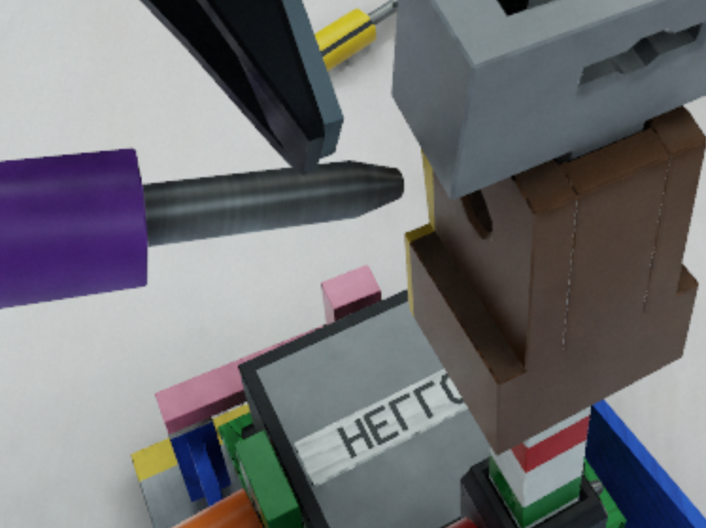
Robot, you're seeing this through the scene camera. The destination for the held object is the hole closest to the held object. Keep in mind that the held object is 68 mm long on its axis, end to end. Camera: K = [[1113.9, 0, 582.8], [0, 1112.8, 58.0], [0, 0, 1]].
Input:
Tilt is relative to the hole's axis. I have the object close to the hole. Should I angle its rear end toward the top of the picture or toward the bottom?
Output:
Bottom

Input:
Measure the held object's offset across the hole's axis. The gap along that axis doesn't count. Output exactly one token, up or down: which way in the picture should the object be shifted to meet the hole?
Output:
down

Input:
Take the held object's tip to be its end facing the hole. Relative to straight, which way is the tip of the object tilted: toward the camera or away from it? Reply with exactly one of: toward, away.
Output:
away
